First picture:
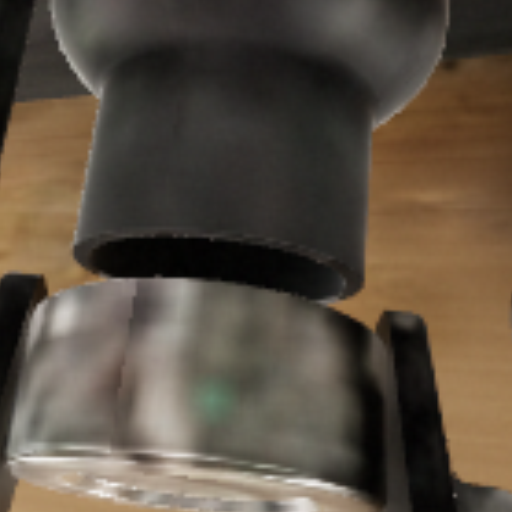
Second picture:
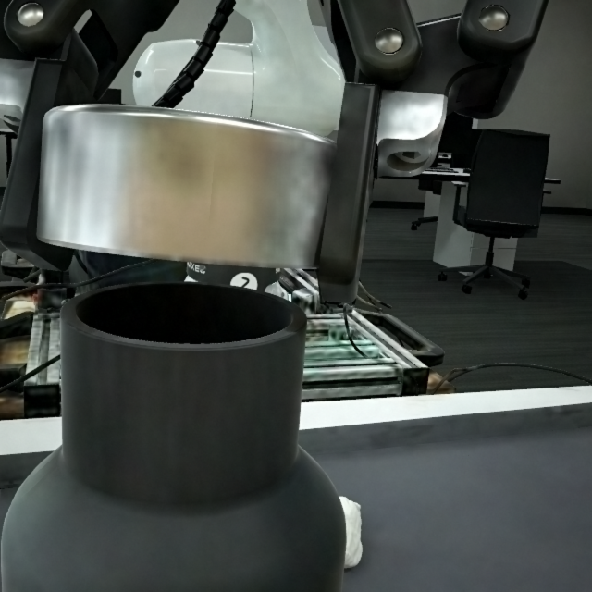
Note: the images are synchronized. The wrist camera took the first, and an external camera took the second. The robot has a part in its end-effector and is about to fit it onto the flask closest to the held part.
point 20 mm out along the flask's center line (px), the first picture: (202, 397)
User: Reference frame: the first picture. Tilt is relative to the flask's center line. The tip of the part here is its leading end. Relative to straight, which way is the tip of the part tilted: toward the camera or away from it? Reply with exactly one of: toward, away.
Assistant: away
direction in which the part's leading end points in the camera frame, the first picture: [0.10, -0.89, 0.45]
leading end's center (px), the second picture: (189, 252)
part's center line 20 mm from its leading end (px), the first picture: (194, 472)
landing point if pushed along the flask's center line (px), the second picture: (187, 308)
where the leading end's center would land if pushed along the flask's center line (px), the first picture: (215, 275)
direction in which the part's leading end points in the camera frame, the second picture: [-0.10, 0.99, 0.10]
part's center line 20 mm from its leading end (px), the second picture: (197, 149)
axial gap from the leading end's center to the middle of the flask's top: 11.4 mm
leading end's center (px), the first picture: (207, 343)
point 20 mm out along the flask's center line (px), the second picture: (190, 209)
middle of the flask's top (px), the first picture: (216, 275)
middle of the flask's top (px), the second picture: (187, 309)
